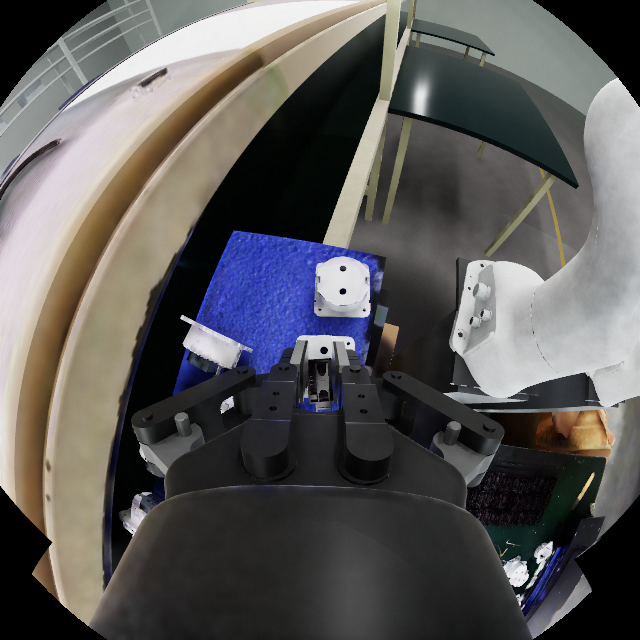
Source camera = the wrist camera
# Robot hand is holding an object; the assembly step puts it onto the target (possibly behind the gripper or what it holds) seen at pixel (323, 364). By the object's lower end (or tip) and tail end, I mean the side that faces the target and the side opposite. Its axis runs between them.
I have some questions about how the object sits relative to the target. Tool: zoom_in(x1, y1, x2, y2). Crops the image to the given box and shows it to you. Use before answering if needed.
zoom_in(240, 310, 400, 470)
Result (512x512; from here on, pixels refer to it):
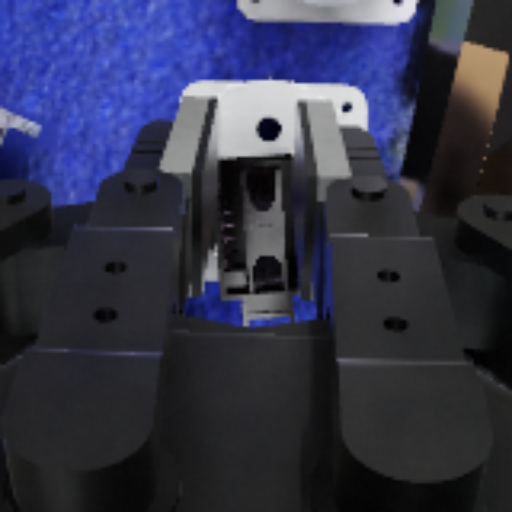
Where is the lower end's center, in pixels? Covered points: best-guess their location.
(260, 229)
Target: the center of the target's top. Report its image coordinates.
(267, 172)
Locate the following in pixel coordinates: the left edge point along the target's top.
(170, 173)
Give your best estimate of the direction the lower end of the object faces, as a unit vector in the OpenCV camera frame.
[0.01, -0.03, 1.00]
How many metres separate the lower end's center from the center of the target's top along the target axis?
Unclear when looking along the axis: about 0.000 to 0.016 m. A side view would settle it.
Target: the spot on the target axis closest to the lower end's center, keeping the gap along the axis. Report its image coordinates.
(265, 168)
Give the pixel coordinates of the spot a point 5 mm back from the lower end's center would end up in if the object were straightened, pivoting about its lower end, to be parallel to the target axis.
(259, 228)
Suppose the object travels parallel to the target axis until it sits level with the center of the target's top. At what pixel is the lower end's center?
(262, 231)
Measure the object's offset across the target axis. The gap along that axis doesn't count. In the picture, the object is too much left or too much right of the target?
Too much left
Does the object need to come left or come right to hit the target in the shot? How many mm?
Right, 1 mm
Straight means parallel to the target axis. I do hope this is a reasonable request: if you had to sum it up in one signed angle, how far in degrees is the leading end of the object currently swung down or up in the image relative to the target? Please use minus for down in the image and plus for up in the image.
+19°
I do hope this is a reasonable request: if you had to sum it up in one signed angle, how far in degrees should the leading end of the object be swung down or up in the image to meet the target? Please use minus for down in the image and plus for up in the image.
-19°
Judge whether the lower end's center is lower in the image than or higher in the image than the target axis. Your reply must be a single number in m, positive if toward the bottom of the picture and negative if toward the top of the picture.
0.013
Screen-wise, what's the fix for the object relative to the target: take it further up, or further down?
Take it further up on the screen.
